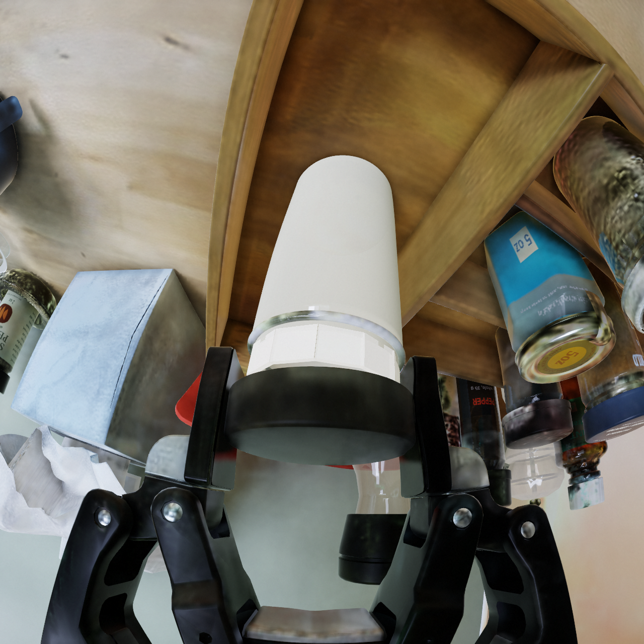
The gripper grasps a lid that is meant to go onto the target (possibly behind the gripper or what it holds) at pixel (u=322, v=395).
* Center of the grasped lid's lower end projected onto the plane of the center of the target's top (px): [322, 393]
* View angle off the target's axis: 68°
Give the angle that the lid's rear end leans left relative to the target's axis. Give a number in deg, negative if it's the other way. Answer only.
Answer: -4
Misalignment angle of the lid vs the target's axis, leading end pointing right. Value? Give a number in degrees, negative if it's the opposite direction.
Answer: -4
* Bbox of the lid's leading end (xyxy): [229, 364, 412, 428]
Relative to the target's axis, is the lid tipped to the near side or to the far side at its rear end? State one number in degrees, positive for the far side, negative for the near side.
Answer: 1
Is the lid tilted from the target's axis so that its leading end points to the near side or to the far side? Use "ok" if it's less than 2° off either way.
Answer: ok
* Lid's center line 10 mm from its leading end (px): [319, 439]
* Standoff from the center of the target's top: 3.5 mm
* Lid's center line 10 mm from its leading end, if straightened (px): [317, 439]
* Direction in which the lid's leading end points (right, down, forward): [0.03, -0.82, 0.57]
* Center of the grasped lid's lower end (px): [320, 405]
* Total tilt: 4°
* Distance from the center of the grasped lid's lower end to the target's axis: 1.8 mm
